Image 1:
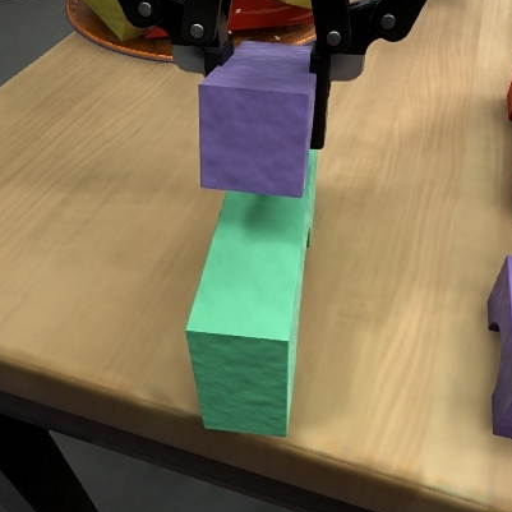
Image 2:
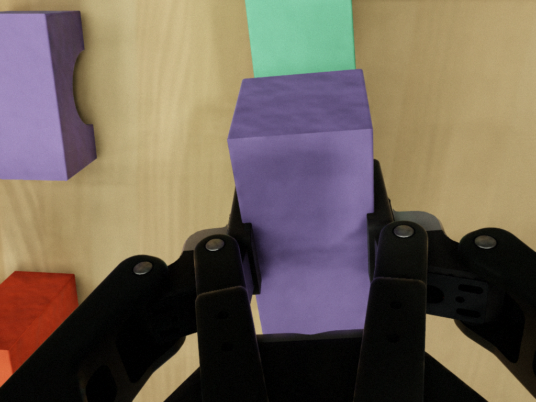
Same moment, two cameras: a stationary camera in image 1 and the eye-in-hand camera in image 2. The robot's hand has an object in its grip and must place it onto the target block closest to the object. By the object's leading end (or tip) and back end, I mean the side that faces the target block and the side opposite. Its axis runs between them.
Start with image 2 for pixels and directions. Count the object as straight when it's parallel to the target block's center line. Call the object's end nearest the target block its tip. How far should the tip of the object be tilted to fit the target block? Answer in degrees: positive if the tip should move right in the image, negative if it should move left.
+2°
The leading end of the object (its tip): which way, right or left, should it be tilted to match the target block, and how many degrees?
Right, 2°
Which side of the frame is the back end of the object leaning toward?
Right
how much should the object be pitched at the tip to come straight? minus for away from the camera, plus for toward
-15°
